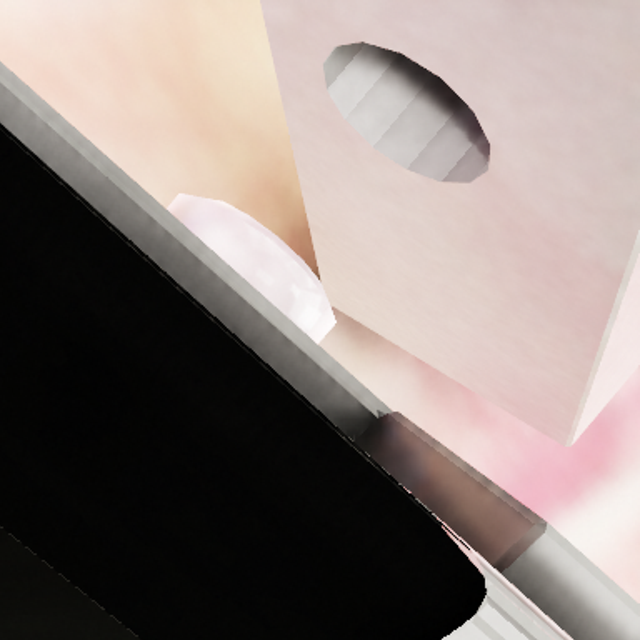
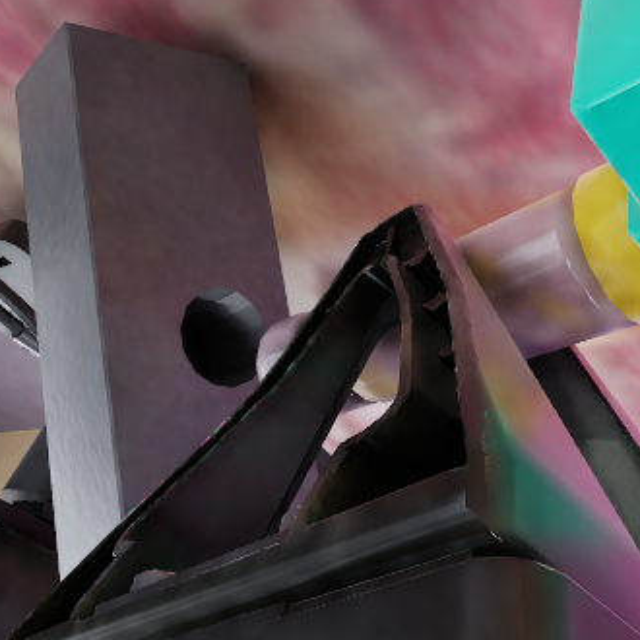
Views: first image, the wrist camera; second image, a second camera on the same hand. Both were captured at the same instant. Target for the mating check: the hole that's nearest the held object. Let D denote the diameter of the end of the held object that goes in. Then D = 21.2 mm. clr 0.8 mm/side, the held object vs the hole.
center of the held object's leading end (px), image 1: (264, 249)
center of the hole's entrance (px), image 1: (403, 115)
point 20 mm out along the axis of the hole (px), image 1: (292, 249)
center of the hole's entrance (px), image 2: (225, 336)
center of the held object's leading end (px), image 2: (295, 373)
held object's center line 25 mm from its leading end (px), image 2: (388, 337)
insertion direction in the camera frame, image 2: [-0.64, 0.30, 0.71]
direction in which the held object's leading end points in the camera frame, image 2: [-0.66, 0.35, 0.66]
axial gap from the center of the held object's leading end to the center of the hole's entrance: 25.9 mm
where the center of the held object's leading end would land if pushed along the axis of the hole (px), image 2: (222, 395)
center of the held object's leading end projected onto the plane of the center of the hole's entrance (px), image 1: (425, 55)
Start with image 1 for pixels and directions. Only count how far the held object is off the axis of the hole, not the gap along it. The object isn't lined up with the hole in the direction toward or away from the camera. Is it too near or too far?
Too near
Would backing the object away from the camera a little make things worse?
No
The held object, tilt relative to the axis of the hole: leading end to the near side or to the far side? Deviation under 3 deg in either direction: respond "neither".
near side
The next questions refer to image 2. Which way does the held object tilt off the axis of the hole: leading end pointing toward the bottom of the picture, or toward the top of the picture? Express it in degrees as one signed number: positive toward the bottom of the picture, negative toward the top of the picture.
3
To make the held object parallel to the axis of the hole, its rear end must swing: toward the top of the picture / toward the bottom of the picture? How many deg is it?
3 deg down
